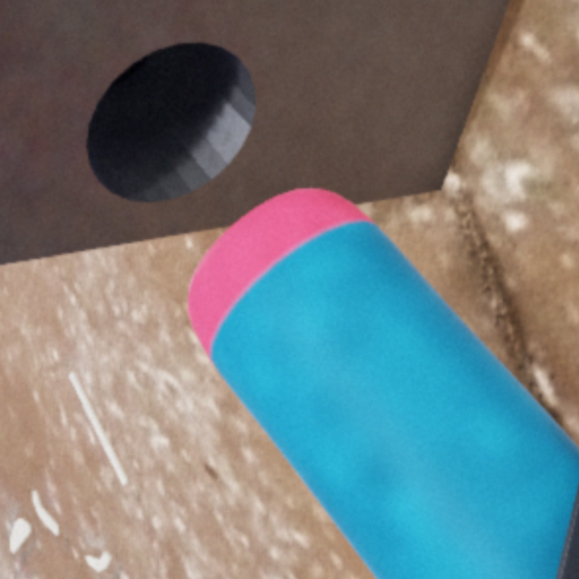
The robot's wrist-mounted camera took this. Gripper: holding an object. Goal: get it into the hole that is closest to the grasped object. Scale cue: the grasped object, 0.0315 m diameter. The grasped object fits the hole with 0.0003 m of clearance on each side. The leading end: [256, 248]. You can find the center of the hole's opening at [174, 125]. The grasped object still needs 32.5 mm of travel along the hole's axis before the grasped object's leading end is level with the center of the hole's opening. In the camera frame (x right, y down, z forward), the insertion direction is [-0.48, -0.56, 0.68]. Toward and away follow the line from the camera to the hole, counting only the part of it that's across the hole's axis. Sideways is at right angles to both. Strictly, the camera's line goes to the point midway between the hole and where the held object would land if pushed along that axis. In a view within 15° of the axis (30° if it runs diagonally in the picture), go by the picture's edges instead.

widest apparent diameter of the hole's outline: 186 px
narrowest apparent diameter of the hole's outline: 139 px
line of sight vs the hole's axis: 42°
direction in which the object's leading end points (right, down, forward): [-0.58, -0.67, 0.46]
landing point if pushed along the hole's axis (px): [166, 136]

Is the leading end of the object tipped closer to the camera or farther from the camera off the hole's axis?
closer

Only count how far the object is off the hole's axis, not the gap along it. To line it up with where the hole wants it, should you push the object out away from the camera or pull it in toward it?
Pull in

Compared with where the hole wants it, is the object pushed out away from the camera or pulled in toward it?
Pushed out
